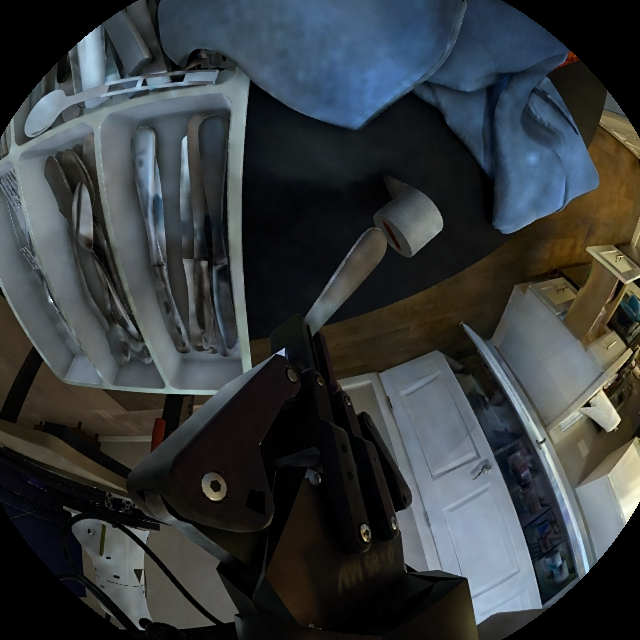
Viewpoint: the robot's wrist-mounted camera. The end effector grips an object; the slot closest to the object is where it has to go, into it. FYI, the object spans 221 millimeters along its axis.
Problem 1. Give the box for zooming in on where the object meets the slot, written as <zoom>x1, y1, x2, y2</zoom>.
<zoom>270, 130, 440, 300</zoom>
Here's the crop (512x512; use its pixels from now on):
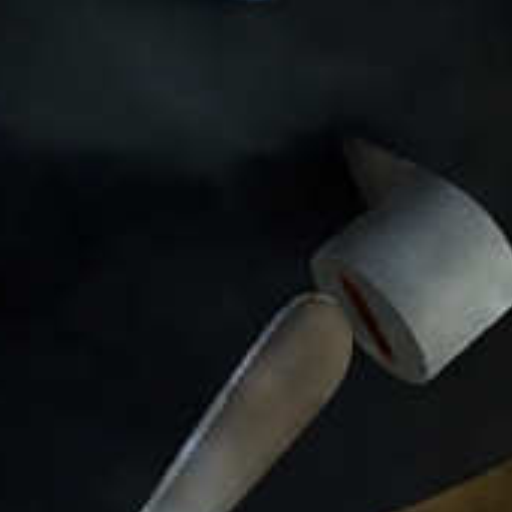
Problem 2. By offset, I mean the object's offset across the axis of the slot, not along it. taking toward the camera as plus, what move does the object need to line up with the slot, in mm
-17.2 mm
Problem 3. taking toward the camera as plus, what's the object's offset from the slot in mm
+17.2 mm
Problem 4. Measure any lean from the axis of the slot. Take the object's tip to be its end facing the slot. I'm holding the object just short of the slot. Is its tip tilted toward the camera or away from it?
Away from the camera.
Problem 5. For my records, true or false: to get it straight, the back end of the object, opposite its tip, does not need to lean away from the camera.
False
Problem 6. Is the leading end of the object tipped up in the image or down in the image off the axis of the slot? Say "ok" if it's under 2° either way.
Up
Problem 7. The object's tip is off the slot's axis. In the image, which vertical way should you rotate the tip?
Down
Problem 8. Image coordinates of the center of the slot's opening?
[368, 319]
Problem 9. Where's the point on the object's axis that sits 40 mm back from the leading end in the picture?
[220, 463]
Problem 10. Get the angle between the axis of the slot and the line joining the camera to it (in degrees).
72°
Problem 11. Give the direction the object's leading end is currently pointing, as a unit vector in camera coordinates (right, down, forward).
[0.61, -0.78, 0.12]
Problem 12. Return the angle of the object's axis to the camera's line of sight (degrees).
59°
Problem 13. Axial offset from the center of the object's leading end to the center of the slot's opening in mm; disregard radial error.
8.8 mm
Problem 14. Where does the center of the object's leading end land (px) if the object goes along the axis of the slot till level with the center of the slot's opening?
[373, 284]
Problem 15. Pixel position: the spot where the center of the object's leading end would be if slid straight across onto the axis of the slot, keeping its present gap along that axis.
[339, 344]
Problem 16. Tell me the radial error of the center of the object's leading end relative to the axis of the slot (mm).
17.8 mm
